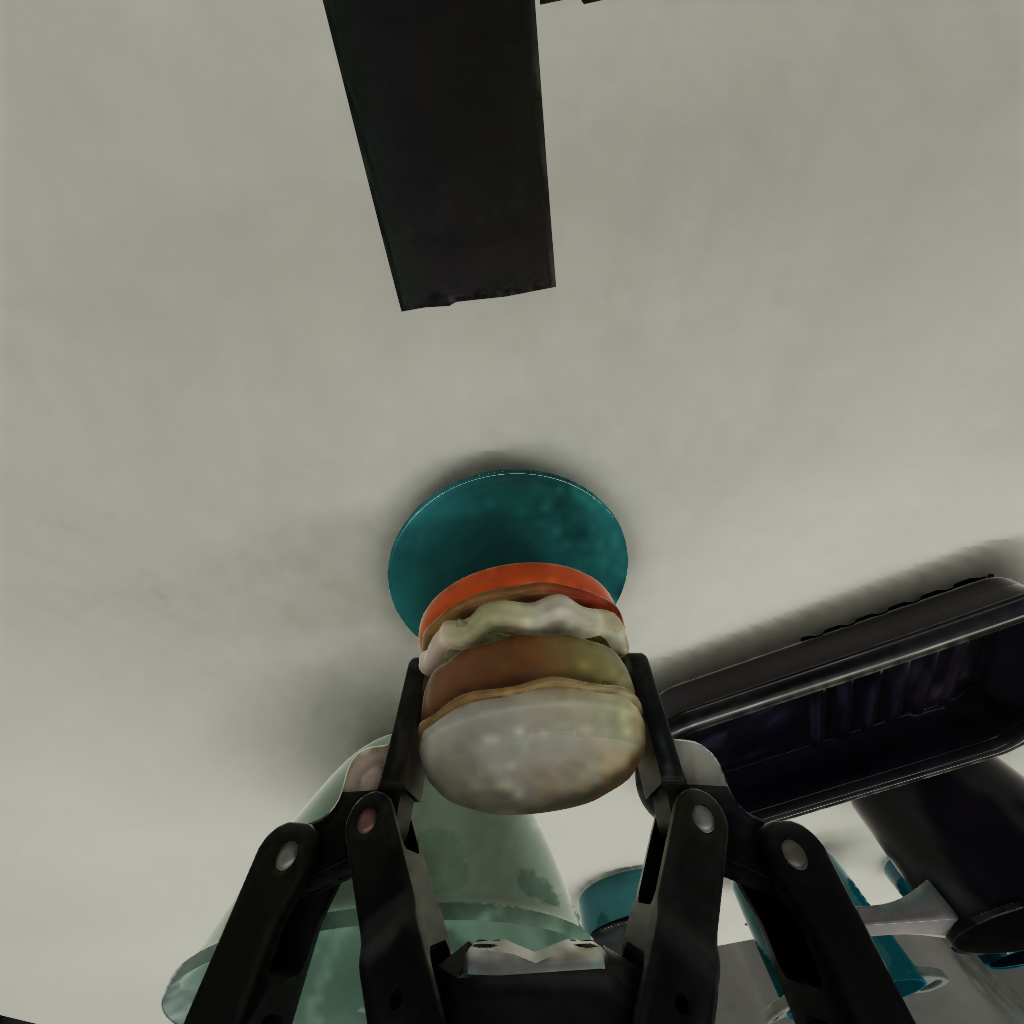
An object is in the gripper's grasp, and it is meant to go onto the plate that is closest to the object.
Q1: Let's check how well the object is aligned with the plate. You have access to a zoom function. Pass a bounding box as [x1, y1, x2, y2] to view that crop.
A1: [210, 320, 740, 850]
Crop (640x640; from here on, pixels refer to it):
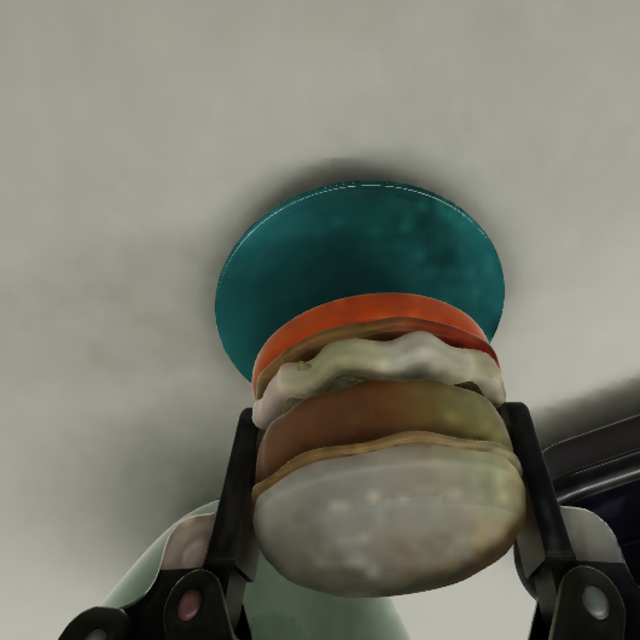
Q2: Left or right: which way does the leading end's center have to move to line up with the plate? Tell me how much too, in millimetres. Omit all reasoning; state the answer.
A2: Left, 0.7 mm
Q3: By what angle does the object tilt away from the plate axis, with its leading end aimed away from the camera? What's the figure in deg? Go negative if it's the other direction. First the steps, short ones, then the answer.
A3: If it were straight, the object would be seen about 44° from end-on
It's seen about 59° from end-on
Its back end leans 59 - 44 = 15° away from the camera, so its leading end points towards the camera
So: -15
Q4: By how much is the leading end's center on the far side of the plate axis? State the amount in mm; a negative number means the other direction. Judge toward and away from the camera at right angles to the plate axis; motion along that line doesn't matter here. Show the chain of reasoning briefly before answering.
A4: Leading end at (371, 362), plate at (363, 318)
Gap along the axis ≈ 11.5 mm
Pushed straight on, it lands at (368, 339)
Its miss has a component of 21.4 px away from the camera
Scale that way ≈ 2.18 px/mm
Offset = 21.4 / 2.18 = 9.8 mm
So: 9.8
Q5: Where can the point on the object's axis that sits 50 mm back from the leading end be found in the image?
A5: (394, 541)
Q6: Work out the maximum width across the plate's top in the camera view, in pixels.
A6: 291 px
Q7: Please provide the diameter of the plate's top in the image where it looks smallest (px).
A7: 233 px
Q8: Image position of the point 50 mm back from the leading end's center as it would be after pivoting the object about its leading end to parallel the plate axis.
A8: (392, 519)
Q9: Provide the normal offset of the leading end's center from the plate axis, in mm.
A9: 9.9 mm
